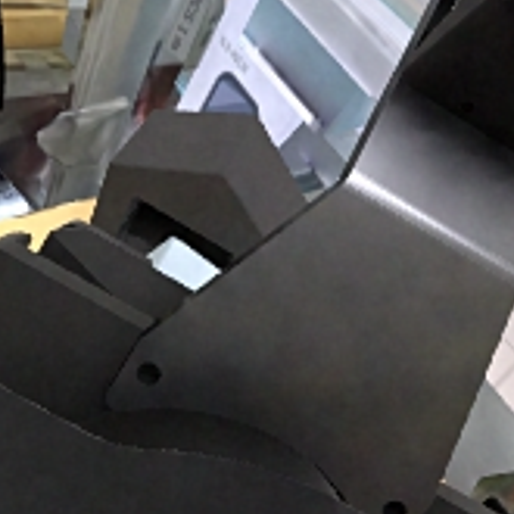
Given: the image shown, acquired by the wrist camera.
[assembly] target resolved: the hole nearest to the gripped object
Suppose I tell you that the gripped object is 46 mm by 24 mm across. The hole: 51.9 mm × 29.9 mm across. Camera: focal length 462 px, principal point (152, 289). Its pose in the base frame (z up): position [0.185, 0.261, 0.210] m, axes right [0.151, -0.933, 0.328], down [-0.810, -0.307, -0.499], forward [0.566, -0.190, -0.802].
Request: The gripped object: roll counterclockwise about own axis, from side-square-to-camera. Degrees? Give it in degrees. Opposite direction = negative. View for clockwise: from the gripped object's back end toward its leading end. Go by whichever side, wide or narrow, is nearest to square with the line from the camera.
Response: -21

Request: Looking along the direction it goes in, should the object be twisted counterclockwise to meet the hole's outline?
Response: Yes.

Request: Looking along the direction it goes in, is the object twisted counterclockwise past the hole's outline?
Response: No.

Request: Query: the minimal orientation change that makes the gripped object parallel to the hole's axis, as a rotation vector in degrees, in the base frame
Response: [3, 10, -2]

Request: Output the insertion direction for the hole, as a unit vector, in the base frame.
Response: [0.96, -0.27, 0.00]

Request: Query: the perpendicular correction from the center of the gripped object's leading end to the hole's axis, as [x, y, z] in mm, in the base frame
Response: [4.0, 14.6, -0.6]

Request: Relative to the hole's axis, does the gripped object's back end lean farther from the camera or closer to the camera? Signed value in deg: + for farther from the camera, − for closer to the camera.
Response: 10

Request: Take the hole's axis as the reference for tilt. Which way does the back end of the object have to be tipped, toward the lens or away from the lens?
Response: Toward the lens

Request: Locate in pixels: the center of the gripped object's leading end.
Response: (204, 275)

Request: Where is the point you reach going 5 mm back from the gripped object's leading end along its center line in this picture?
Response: (199, 284)

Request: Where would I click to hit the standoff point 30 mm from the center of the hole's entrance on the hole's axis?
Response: (147, 301)

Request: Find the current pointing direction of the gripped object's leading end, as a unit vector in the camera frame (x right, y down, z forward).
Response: [0.42, -0.79, 0.45]

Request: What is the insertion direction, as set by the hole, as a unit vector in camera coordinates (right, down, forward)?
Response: [0.39, -0.70, 0.60]

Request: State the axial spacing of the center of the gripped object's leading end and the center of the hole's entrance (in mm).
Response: 5

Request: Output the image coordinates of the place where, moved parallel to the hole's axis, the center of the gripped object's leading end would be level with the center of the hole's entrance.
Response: (207, 267)

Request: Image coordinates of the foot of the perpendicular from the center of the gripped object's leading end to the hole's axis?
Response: (172, 257)
